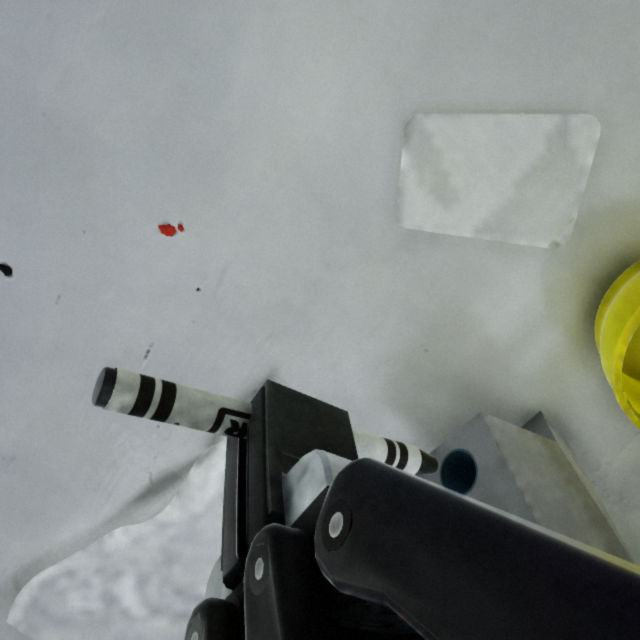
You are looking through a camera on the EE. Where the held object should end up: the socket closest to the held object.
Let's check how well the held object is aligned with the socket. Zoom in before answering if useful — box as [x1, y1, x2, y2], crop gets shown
[340, 400, 530, 590]
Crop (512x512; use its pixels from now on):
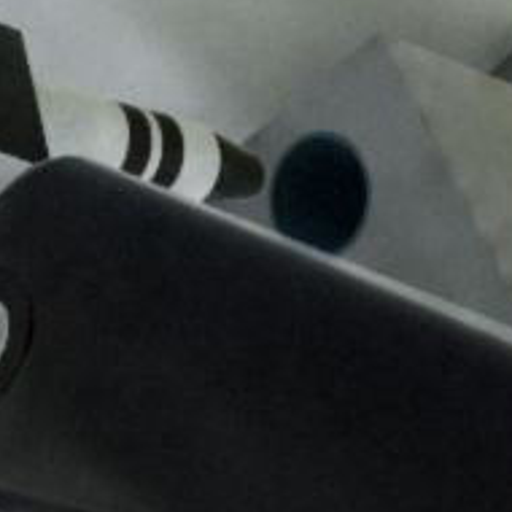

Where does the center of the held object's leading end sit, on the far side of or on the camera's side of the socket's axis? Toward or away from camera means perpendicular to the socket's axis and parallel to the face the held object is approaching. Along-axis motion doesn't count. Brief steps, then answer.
Leading end at (251, 177), socket at (318, 195)
Gap along the axis ≈ 14.0 mm
Pushed straight in, it lands at (342, 204)
Its miss has a component of 25.6 px towards the camera
Scale that way ≈ 7.6 px/mm
Offset = 25.6 / 7.6 = 3.4 mm
Answer: camera's side

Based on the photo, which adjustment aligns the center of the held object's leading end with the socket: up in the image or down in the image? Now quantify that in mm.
up, 0.1 mm

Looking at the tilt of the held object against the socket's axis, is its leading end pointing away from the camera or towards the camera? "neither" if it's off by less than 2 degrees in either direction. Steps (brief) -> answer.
If it were straight, the held object would be seen about 43° from end-on
It's seen about 43° from end-on
Its tail end leans 43 - 43 = 0°
Answer: neither

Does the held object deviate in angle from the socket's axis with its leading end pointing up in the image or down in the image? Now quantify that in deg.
up, 2 degrees
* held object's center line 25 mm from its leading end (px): (62, 132)
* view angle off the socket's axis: 41 degrees
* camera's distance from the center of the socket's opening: 15.9 cm
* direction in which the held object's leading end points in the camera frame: [0.80, 0.31, 0.51]
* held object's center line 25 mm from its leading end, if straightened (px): (64, 122)
